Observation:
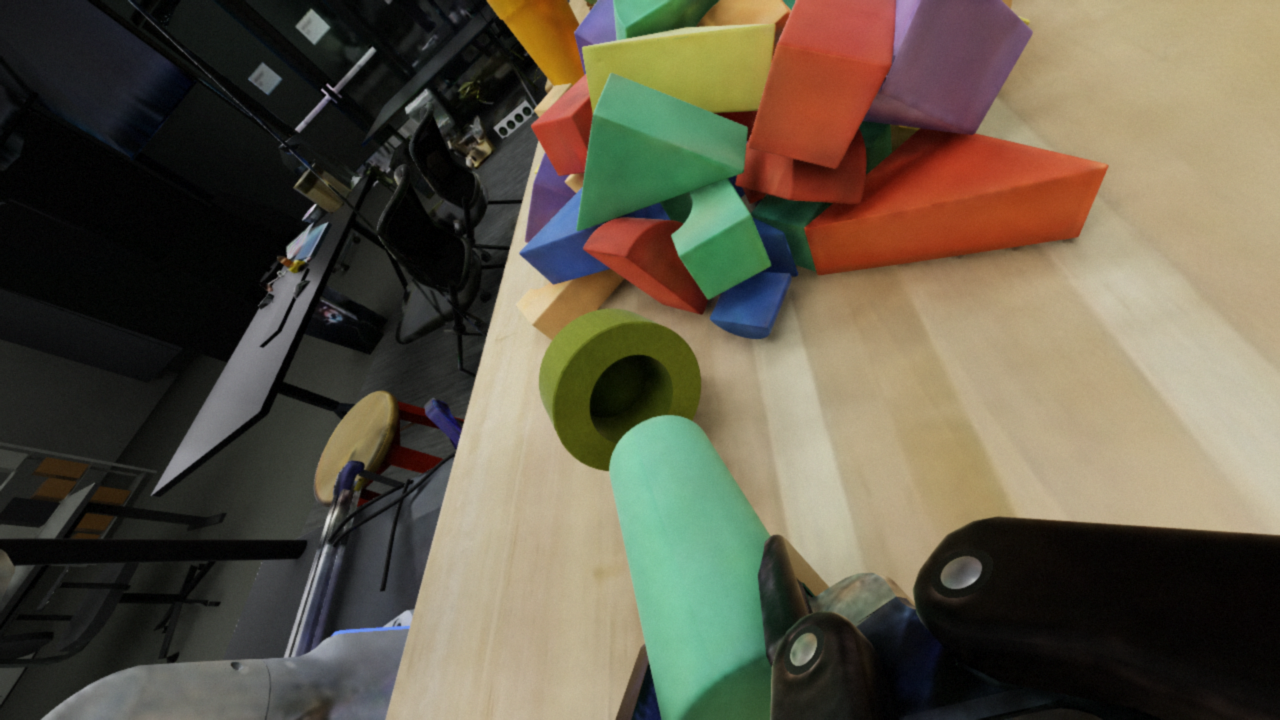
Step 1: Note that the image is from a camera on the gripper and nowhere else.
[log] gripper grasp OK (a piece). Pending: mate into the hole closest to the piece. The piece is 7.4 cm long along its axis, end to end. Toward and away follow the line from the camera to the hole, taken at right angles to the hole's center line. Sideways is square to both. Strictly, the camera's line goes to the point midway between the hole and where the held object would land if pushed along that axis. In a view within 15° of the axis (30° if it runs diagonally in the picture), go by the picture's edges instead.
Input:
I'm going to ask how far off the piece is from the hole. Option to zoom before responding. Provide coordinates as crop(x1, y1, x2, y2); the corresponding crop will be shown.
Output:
crop(510, 200, 1030, 720)
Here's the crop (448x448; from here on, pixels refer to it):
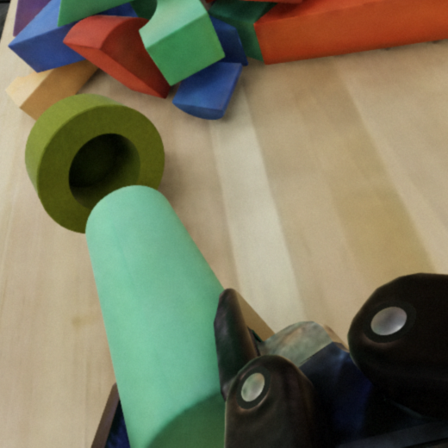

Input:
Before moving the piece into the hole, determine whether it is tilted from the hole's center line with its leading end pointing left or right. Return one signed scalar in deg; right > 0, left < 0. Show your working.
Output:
Leading end at [129, 224]
50 mm back along its center line: [176, 339]
If it were straight, that would be at [210, 317]
The difference has a component of 39.7 px left
At about 3.77 px/mm, that's 39.7 / 3.77 = 10.5 mm
Its rear end leans asin(10.5 / 50) = 12° that way, so its leading end points right
So: 12

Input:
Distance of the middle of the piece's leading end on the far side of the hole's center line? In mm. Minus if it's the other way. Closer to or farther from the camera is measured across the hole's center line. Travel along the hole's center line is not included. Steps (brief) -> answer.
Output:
Leading end at [129, 224], hole at [106, 172]
Gap along the axis ≈ 36.7 mm
Pushed straight in, it lands at [96, 187]
Its miss has a component of 3.8 px to the far side
Scale that way ≈ 1.71 px/mm
Offset = 3.8 / 1.71 = 2.2 mm
So: 2.2

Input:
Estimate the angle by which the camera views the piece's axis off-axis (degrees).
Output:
40°

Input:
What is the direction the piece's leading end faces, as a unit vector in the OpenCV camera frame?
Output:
[-0.21, -0.39, 0.90]

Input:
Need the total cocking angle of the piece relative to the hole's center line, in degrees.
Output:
12°
